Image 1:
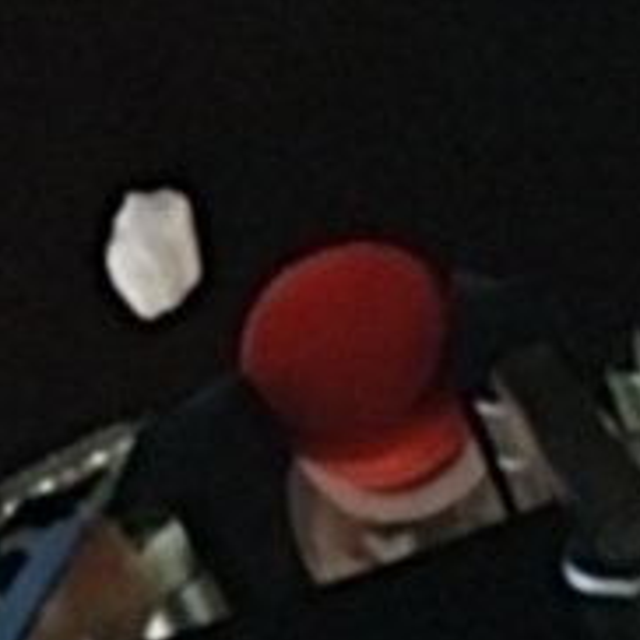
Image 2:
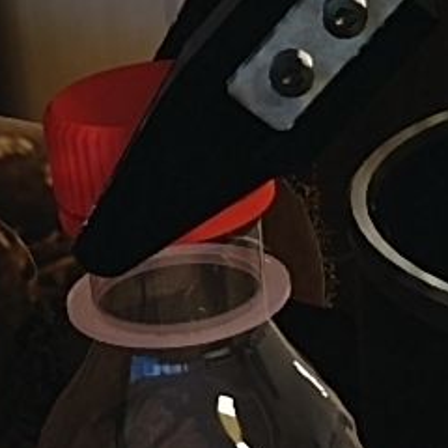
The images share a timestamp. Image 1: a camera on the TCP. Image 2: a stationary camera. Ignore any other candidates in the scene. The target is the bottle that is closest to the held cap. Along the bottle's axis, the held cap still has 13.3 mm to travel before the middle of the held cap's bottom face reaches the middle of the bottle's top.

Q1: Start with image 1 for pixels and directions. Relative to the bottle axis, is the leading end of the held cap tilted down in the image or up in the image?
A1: down
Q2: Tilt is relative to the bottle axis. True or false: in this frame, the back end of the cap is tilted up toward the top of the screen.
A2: True
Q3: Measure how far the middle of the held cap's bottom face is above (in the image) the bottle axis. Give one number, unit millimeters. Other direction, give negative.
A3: 0.5
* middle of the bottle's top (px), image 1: (395, 415)
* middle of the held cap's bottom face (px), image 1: (377, 385)
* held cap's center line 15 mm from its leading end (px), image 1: (349, 345)
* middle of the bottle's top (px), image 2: (179, 286)
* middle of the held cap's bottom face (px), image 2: (169, 203)
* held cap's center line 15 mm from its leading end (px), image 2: (153, 107)
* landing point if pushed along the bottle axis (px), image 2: (177, 285)
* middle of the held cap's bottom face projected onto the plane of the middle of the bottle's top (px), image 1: (397, 412)
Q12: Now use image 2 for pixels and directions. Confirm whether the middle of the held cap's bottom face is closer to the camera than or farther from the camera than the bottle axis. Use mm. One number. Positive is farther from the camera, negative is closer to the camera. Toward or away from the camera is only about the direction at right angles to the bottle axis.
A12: 0.5
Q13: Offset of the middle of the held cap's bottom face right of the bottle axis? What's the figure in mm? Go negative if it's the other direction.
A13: -0.3
